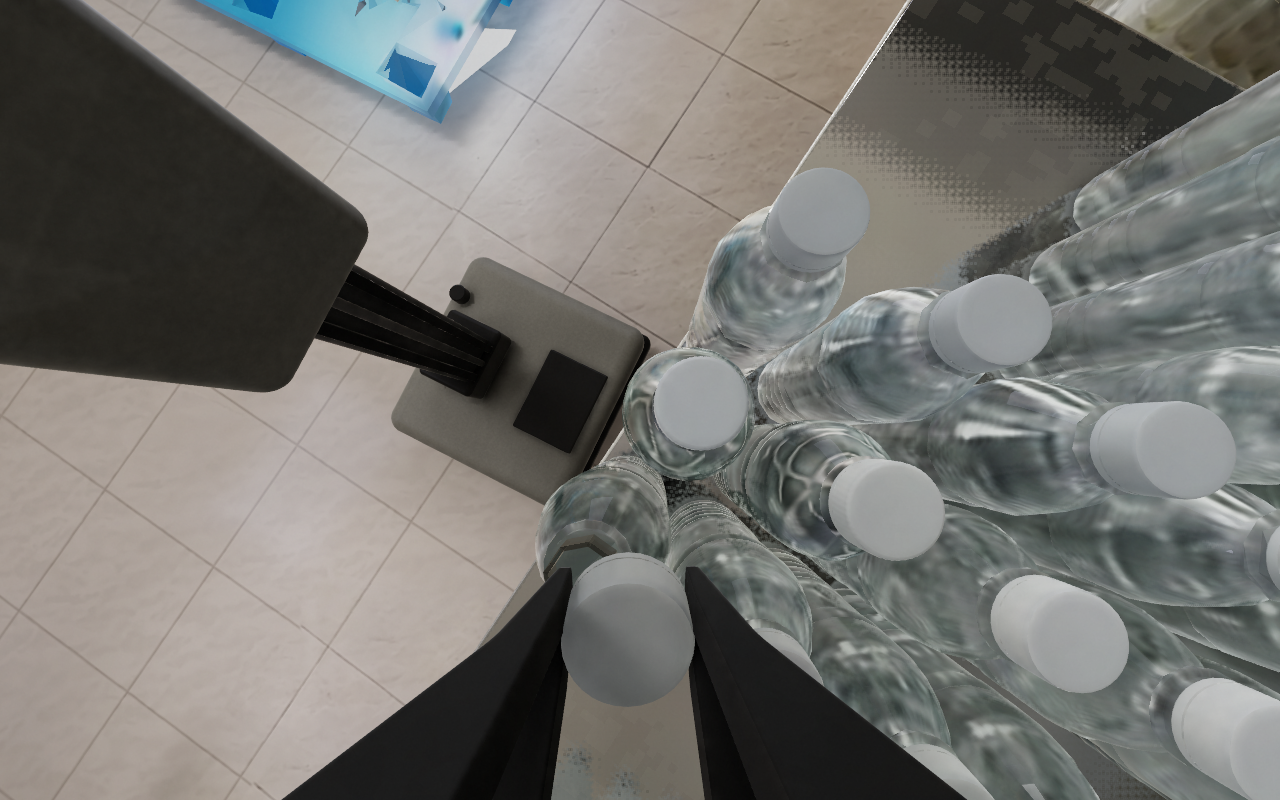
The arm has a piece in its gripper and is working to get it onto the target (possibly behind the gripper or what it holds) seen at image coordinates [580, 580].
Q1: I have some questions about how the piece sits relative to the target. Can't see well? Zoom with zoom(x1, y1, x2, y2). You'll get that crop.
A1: zoom(410, 440, 740, 770)
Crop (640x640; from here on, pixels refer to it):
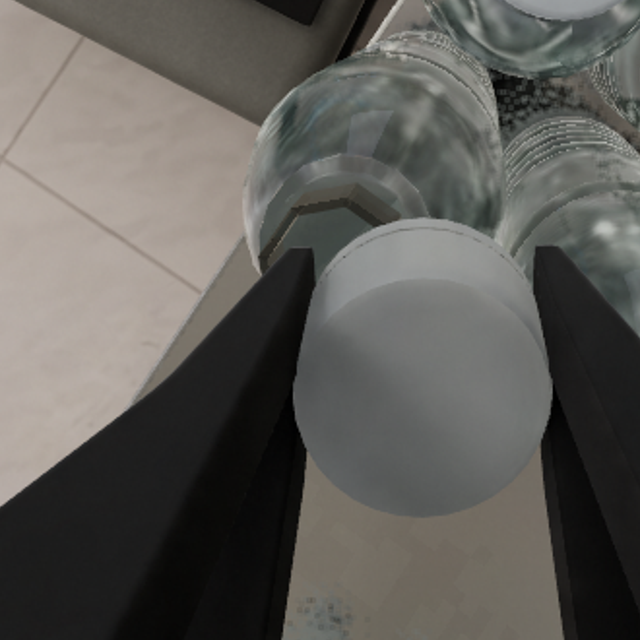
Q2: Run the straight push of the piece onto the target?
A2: Not yet. Swing the piece's tail end 7 degrees to the left and 9 degrees toward the viewer, pivoting on its leading end. Shift the piece 14.1 mm to the left and 7.0 mm away from the viewer. Then push it straight on.
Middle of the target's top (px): [331, 273]
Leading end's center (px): [422, 327]
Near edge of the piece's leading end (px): [462, 222]
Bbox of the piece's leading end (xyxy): [306, 216, 537, 435]
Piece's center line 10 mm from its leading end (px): [423, 377]
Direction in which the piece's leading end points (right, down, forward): [-0.03, -0.10, 0.99]
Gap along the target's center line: 26.6 mm
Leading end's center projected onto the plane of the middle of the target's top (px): [433, 261]
